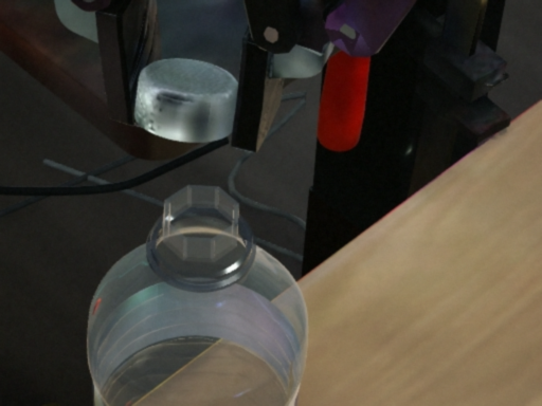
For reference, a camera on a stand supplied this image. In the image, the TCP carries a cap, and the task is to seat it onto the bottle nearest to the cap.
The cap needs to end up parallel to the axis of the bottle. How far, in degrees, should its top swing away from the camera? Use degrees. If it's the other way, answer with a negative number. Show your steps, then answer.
Lower end at [184, 119]
10 mm back along its center line: [189, 83]
If it were straight, that would be at [184, 91]
The difference has a component of 9.8 px away from the camera
At about 2.8 px/mm, that's 9.8 / 2.8 = 3.5 mm
Its top leans asin(3.5 / 10) = 20° that way, so its lower end points towards the camera
So: -20

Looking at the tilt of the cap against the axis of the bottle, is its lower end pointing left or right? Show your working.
Lower end at [184, 119]
10 mm back along its center line: [189, 83]
If it were straight, that would be at [184, 91]
The difference has a component of 4.8 px right
At about 4.02 px/mm, that's 4.8 / 4.02 = 1.2 mm
Its top leans asin(1.2 / 10) = 7° that way, so its lower end points left
So: Left

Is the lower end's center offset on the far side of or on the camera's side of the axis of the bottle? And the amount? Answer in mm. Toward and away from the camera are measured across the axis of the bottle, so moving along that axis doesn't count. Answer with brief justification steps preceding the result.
Lower end at [184, 119], bottle at [201, 213]
Gap along the axis ≈ 31.5 mm
Pushed straight on, it lands at [184, 201]
Its miss has a component of 11.2 px away from the camera
Scale that way ≈ 2.8 px/mm
Offset = 11.2 / 2.8 = 4.0 mm
So: 4.0 mm to the far side

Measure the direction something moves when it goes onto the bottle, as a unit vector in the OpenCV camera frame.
[-0.04, 0.66, 0.75]

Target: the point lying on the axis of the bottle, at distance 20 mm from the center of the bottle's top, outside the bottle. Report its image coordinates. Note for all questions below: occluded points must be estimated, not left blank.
[201, 161]

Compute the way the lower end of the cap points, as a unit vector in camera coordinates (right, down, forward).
[-0.14, 0.88, 0.46]

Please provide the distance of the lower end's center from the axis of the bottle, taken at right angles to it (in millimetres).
5.9

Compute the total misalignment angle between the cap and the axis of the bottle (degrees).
22
